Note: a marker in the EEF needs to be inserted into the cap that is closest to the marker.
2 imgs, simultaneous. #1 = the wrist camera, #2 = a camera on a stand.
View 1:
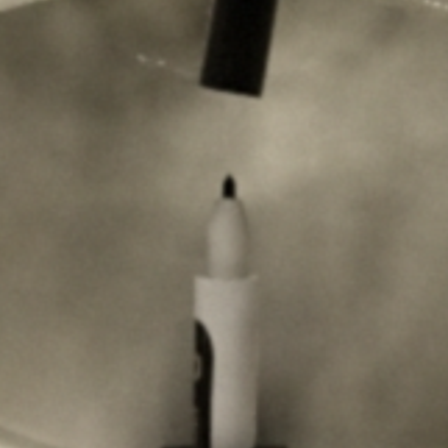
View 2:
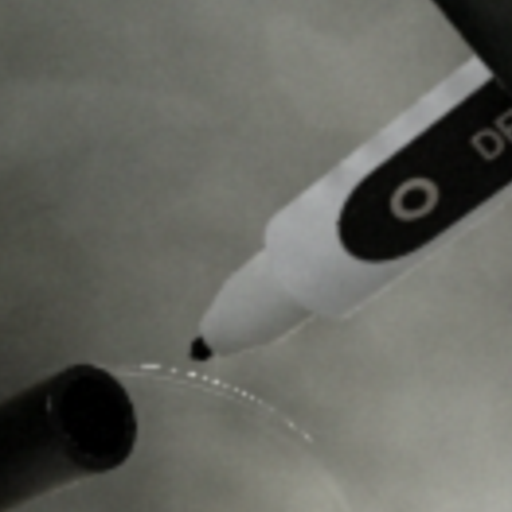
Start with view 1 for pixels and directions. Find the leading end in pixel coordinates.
(229, 172)

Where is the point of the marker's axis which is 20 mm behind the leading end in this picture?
(226, 302)

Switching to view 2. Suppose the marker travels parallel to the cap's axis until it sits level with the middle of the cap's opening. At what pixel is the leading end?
(102, 398)

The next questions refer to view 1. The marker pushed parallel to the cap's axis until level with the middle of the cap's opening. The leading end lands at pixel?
(243, 95)

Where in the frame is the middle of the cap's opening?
(229, 93)

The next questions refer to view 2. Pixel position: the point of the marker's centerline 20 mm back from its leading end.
(346, 239)

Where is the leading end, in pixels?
(189, 358)

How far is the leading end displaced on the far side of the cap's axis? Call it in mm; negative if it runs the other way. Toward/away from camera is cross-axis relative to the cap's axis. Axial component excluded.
1.9

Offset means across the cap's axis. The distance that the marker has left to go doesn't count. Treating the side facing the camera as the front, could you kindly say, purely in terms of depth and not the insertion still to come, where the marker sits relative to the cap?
Behind it

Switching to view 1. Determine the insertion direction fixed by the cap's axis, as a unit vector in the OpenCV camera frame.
[0.17, -0.96, -0.21]

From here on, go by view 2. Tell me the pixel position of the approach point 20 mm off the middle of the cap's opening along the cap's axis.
(243, 349)

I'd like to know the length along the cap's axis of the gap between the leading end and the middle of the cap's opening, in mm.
12.1

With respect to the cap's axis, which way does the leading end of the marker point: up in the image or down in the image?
down

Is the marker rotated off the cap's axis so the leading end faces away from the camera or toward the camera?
toward

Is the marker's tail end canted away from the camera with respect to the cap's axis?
yes

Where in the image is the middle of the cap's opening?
(94, 416)

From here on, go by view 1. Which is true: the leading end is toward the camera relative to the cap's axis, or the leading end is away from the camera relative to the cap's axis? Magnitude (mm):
0.4 mm away

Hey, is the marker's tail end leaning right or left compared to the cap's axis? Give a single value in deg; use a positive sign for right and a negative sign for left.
10

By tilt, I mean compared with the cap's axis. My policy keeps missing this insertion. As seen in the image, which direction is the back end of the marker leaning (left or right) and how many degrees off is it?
Right, 10 degrees
